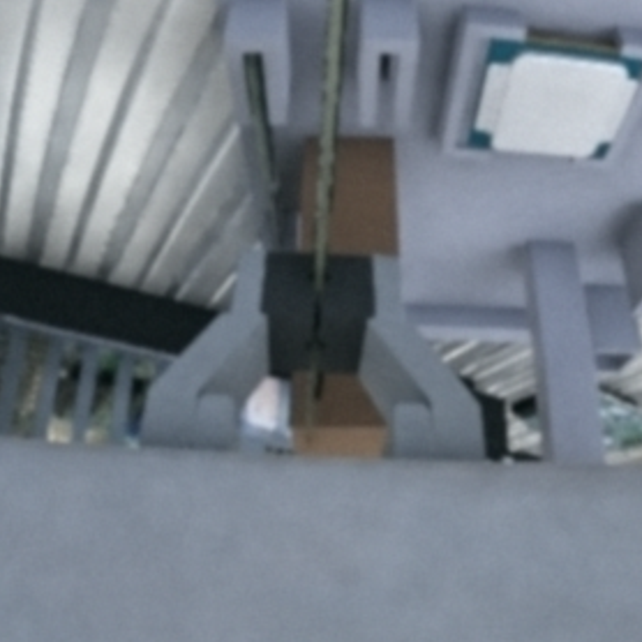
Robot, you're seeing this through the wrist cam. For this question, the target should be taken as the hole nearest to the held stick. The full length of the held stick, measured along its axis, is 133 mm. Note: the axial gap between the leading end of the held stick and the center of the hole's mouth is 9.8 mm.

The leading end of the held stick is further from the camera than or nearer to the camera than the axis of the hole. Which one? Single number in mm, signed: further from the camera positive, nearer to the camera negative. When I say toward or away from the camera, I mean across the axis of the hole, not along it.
-17
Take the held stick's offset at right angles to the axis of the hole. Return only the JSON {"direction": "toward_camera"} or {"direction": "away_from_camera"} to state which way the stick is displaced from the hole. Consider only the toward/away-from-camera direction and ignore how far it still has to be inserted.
{"direction": "toward_camera"}
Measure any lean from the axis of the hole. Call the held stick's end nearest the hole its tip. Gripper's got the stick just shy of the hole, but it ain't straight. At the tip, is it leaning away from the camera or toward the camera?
Toward
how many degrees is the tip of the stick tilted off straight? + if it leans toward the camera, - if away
+9°
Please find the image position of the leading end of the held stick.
(310, 390)
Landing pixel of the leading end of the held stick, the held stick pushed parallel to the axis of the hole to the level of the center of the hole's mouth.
(311, 403)
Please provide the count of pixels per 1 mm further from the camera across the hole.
3.1
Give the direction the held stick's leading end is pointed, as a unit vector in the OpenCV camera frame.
[-0.04, 0.52, 0.85]
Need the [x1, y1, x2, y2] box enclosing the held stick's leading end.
[306, 343, 314, 442]
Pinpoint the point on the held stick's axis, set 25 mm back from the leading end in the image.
(313, 338)
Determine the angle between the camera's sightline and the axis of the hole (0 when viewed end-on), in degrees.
25
